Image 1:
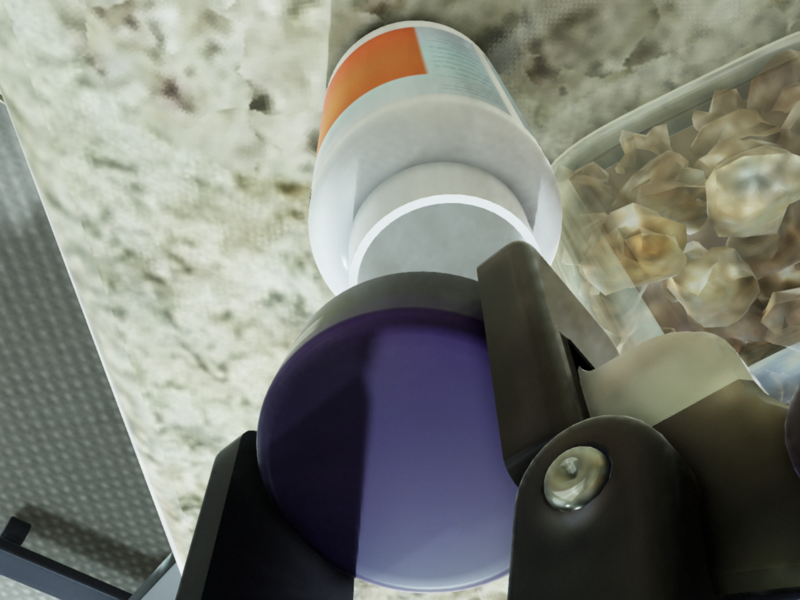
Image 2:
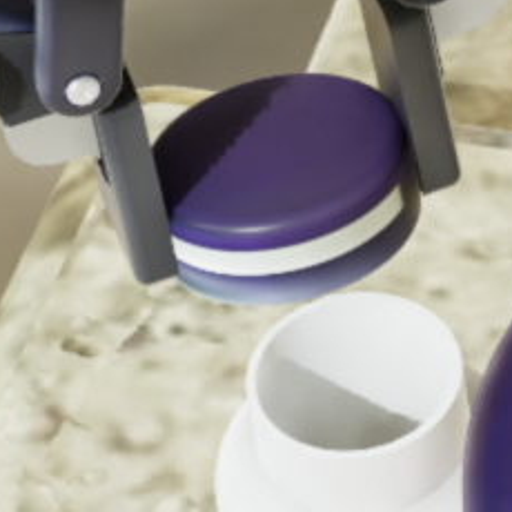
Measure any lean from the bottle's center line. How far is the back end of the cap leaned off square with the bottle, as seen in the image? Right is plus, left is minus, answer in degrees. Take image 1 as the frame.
-7°
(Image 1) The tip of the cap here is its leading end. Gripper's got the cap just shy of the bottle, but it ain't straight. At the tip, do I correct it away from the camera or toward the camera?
Toward
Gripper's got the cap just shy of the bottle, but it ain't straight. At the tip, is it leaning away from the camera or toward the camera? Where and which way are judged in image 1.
Away
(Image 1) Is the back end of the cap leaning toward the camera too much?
Yes
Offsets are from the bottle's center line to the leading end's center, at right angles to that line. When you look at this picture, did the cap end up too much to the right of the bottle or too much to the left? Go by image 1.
left
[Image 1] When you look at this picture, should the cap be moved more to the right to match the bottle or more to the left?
right
